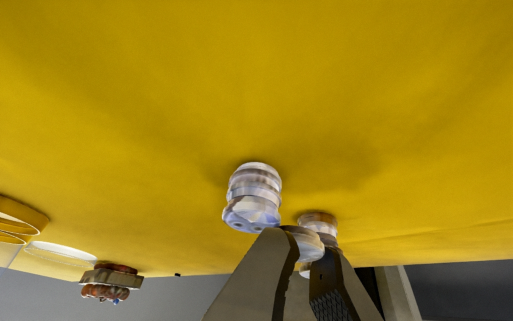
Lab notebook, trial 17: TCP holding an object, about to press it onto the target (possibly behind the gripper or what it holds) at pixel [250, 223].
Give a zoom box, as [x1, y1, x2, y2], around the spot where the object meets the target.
[160, 61, 420, 321]
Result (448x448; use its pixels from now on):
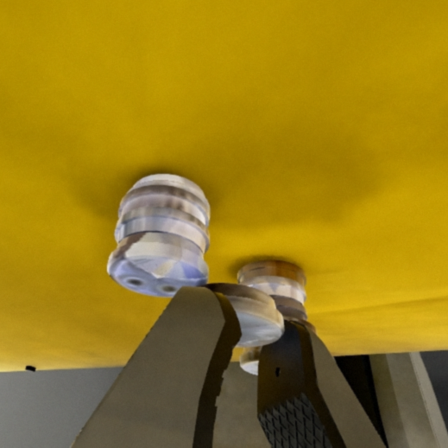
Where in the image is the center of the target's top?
(156, 279)
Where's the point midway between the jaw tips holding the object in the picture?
(227, 303)
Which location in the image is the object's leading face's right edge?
(275, 308)
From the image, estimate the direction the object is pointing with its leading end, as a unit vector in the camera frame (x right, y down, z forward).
[0.12, -0.72, 0.68]
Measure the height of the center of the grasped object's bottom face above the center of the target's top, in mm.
2.7 mm
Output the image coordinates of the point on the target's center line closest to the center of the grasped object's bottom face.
(155, 289)
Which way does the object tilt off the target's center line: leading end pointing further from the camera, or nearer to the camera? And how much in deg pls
further, 1.4°
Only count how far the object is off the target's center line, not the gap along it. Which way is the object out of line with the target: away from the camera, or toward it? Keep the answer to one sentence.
It is out of line away from the camera.
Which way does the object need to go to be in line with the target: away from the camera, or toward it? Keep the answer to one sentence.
It needs to go toward the camera.
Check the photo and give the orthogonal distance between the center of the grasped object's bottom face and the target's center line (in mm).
18.6 mm
